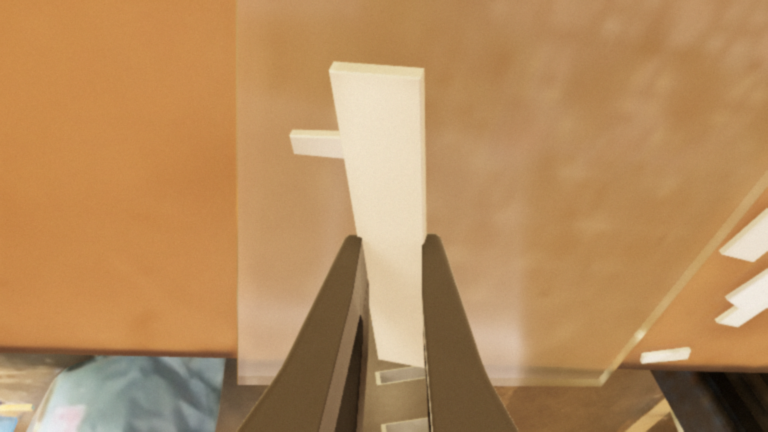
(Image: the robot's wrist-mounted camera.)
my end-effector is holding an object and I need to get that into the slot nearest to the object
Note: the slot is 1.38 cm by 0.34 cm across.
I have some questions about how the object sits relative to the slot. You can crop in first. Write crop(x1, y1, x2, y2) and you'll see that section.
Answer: crop(310, 240, 480, 410)
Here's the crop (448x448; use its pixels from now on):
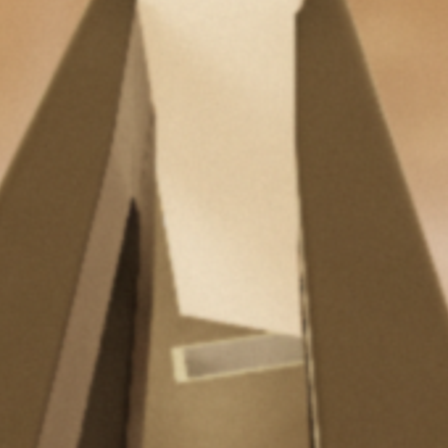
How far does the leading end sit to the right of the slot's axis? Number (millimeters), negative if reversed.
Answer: 0
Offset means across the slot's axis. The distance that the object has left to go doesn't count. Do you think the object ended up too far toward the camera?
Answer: No
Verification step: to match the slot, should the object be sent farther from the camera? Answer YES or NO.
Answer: NO
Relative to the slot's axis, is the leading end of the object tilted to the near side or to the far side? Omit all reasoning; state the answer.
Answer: far side
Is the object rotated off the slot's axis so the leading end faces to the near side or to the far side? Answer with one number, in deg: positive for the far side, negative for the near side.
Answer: +6
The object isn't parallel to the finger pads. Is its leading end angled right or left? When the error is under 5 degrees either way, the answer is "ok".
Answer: ok
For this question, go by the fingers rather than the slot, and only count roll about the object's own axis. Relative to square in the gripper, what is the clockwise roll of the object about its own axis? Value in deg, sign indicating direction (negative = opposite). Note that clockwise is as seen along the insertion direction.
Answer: +11
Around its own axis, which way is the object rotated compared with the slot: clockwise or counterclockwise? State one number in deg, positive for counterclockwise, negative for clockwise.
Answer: -21
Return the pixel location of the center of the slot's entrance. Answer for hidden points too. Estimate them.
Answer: (253, 353)
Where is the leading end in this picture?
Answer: (245, 315)
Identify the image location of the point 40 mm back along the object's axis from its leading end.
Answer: (217, 71)
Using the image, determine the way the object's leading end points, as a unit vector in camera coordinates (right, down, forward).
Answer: [0.08, 0.68, 0.73]
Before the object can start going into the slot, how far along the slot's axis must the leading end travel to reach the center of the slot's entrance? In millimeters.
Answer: 2 mm
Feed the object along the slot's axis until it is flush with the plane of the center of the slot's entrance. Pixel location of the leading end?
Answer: (246, 329)
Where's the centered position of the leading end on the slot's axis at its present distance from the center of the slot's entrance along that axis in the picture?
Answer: (251, 339)
